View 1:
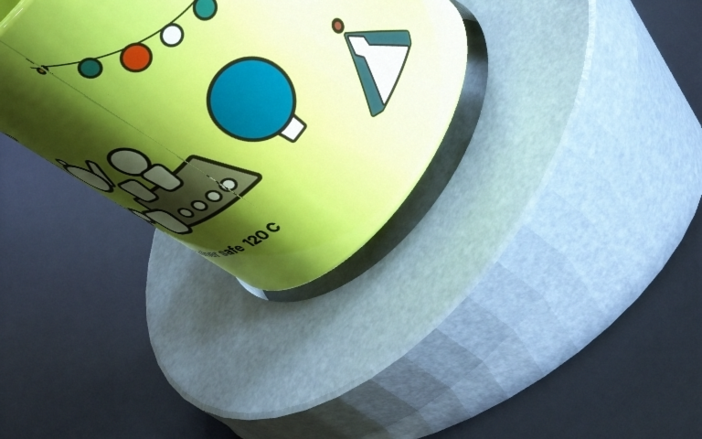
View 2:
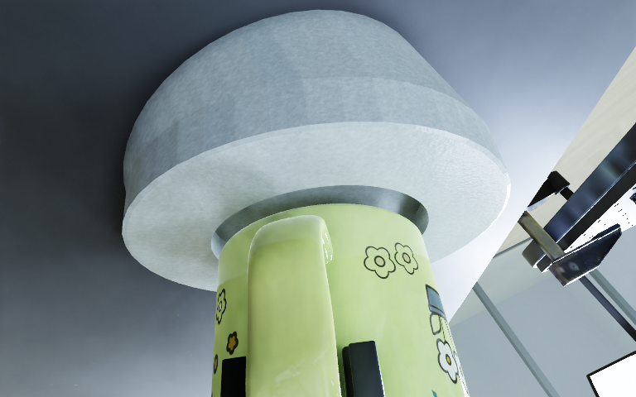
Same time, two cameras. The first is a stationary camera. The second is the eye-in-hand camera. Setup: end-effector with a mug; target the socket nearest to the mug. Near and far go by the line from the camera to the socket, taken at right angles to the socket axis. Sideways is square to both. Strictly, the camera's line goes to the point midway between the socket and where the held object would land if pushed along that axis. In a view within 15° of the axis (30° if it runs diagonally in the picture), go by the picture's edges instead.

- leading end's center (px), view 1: (346, 141)
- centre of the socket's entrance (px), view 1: (349, 144)
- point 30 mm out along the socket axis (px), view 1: (263, 78)
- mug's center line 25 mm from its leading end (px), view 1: (268, 86)
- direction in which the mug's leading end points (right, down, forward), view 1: [0.73, 0.50, 0.47]
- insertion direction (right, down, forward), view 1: [0.68, 0.49, 0.55]
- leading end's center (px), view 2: (321, 258)
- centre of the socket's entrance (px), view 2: (321, 241)
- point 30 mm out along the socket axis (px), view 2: (331, 315)
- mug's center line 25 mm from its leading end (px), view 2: (328, 317)
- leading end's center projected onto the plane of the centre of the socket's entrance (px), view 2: (320, 247)
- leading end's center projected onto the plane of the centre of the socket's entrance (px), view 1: (360, 151)
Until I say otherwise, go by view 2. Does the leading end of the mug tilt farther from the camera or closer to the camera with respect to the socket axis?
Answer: farther
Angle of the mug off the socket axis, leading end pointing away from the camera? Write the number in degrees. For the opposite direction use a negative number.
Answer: 5
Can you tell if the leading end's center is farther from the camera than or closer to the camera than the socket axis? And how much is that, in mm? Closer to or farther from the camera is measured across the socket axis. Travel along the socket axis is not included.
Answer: 6 mm farther
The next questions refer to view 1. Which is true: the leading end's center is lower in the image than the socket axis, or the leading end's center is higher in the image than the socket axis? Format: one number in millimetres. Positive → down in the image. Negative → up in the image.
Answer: 0
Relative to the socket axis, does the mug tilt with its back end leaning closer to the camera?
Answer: no
